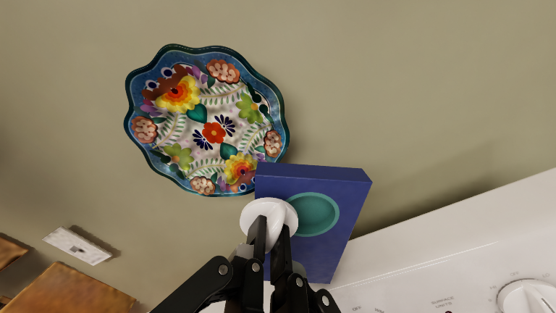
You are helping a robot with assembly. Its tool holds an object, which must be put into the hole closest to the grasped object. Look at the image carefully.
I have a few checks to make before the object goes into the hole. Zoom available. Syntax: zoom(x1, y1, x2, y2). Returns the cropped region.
zoom(130, 53, 390, 313)
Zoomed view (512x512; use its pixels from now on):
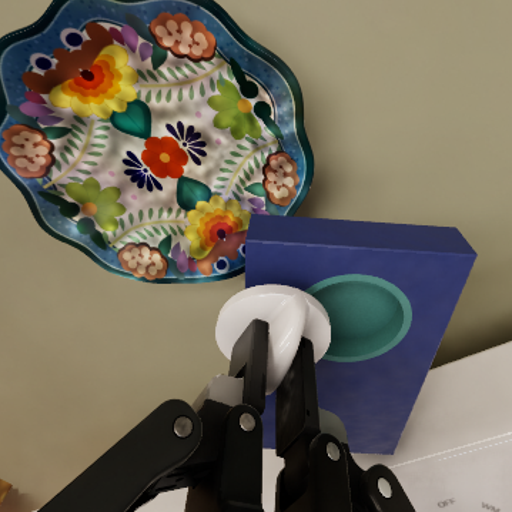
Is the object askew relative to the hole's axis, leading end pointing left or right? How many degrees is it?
0°
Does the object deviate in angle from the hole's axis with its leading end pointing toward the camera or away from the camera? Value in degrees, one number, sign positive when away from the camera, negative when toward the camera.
+1
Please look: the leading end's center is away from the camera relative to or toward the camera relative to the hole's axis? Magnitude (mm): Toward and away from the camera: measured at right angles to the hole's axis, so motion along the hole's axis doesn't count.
toward, 9.9 mm
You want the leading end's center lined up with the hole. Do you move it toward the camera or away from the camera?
away
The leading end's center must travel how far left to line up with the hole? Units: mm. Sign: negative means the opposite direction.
-35.6
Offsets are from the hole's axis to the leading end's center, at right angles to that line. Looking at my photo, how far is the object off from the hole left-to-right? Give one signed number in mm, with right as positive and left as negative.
-35.6 mm
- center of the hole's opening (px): (349, 321)
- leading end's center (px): (273, 327)
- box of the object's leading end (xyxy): [218, 284, 329, 364]
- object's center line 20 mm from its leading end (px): (271, 367)
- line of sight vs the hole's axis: 48°
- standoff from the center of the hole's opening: 10.1 mm
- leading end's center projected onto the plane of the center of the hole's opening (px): (274, 310)
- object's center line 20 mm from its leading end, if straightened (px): (271, 367)
